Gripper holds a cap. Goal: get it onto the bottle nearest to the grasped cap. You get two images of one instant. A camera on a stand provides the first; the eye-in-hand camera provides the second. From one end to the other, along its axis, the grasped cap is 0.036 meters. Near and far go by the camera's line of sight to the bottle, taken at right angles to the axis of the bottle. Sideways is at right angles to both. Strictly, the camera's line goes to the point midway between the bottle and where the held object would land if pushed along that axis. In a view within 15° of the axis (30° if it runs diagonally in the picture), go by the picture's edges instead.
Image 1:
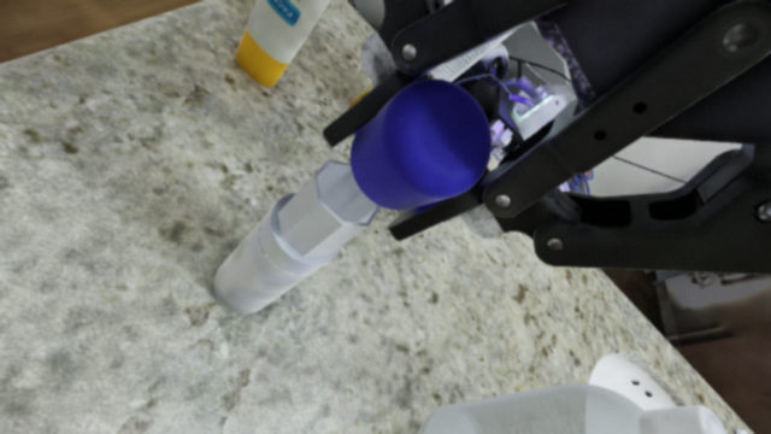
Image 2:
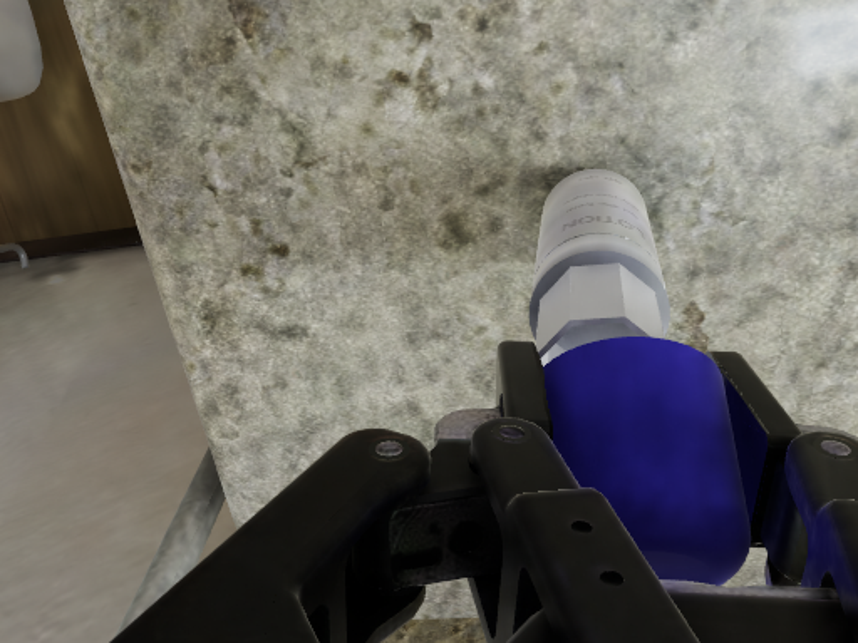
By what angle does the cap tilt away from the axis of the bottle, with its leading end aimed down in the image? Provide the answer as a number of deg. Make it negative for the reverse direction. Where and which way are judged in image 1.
-5
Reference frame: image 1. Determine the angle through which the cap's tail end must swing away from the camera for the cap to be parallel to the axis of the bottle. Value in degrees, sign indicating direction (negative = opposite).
27
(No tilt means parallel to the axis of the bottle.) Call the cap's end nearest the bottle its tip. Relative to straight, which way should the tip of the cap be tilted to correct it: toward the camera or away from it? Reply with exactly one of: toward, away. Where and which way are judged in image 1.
toward
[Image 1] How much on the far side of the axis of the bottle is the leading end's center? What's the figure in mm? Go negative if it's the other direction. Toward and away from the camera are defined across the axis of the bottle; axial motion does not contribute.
8
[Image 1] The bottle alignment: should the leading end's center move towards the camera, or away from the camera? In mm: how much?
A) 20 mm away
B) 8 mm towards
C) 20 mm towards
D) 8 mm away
B
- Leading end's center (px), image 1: (397, 161)
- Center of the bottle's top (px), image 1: (348, 192)
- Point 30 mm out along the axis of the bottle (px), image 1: (396, 149)
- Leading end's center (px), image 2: (624, 393)
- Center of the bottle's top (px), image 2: (600, 377)
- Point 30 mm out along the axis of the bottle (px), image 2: (605, 452)
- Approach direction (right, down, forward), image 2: [0.16, -0.41, 0.90]
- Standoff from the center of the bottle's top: 21 mm
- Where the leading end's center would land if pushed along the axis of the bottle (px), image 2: (619, 345)
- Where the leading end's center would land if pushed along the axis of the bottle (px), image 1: (364, 189)
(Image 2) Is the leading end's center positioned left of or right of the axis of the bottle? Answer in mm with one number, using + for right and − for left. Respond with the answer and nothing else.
4
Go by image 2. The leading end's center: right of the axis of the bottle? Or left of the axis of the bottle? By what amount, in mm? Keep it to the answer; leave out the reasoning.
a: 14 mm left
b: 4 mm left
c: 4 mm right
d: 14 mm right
c
